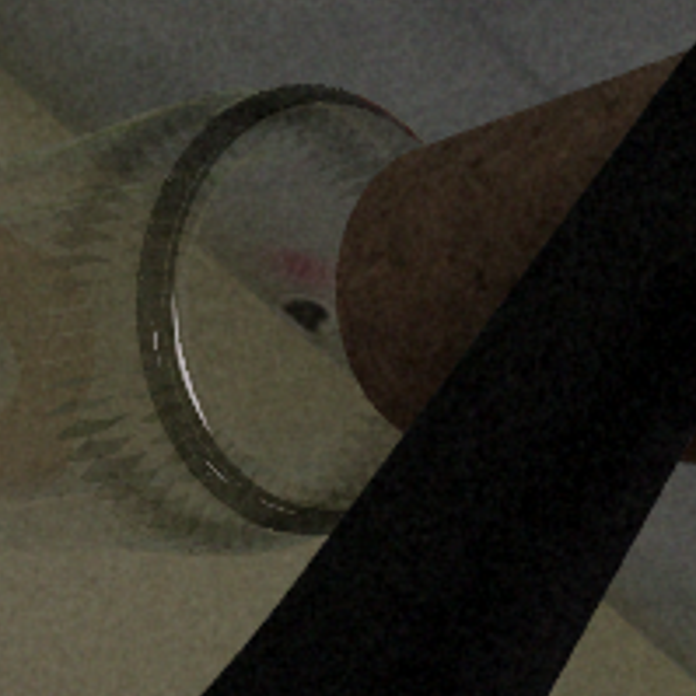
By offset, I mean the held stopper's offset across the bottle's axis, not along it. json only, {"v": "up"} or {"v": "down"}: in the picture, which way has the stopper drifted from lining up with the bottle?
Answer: {"v": "down"}

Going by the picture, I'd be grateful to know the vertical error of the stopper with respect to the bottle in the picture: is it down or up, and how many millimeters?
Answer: Down, 0.7 mm

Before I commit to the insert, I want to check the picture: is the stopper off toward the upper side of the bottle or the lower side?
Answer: It's off toward the lower side in the picture.

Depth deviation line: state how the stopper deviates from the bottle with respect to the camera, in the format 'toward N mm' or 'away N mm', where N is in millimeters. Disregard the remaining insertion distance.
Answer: toward 3.7 mm

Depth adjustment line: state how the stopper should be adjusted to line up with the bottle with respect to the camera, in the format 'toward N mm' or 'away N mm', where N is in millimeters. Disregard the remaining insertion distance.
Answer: away 3.7 mm

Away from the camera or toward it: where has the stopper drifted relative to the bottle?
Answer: Toward it
